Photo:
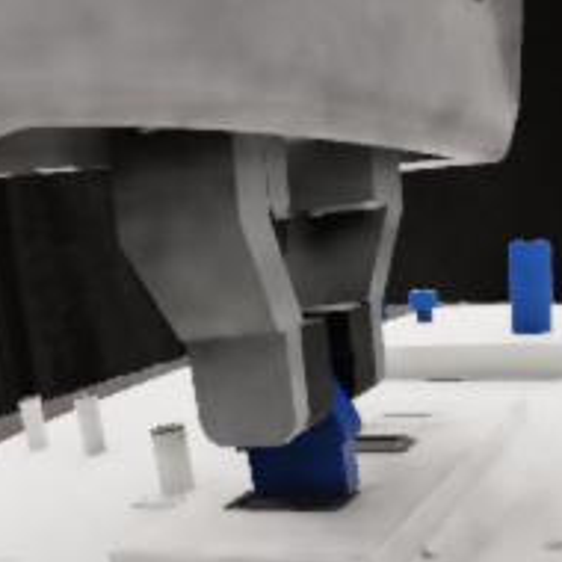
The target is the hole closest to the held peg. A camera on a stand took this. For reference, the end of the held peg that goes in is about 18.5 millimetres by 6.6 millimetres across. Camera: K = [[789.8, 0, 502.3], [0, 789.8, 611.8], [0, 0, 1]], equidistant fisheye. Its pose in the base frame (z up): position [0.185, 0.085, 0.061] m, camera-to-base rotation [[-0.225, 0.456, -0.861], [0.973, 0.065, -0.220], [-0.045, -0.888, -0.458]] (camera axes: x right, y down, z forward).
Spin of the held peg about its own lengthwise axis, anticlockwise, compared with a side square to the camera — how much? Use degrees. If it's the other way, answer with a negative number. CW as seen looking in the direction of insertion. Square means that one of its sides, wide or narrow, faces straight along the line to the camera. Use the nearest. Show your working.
Across its lower end, its midline runs from (262, 494) to (354, 489)
Square to the camera, that would run from (258, 501) to (357, 482)
So it's rolled about 25° clockwise
Answer: -25

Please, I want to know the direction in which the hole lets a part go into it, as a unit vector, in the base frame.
[0.00, 0.00, -1.00]

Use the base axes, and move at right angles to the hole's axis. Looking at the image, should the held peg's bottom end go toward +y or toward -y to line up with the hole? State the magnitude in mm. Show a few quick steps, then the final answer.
Move to the right ≈ -3.3 mm, along [-0.49, 0.87, 0.00]
Move away from the viewer ≈ -0.3 mm, along [-0.87, -0.49, 0.00]
y: -3.3 × 0.87 + -0.3 × -0.49 = -2.7 mm
Answer: 2.7 mm -y

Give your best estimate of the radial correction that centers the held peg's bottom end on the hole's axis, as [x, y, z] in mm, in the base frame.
[1.9, -2.7, 0.0]

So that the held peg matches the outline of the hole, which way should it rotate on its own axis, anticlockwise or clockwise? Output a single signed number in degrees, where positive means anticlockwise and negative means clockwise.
-4

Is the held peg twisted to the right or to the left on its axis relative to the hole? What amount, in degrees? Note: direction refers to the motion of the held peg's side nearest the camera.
4° right

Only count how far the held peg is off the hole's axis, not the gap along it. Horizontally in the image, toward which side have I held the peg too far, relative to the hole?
The right.

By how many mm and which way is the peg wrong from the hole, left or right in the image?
3.3 mm right
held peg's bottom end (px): (307, 491)
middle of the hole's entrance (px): (290, 499)
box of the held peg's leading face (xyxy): [255, 483, 360, 500]
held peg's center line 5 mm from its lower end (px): (303, 465)
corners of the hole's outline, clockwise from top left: (235, 506), (254, 492), (346, 493), (329, 507)
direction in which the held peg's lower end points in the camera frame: [0.08, 0.88, 0.46]
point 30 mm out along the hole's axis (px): (268, 335)
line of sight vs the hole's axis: 73°

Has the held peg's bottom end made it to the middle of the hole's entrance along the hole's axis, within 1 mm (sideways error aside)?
yes
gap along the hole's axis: 0.8 mm
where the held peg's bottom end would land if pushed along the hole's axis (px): (308, 496)
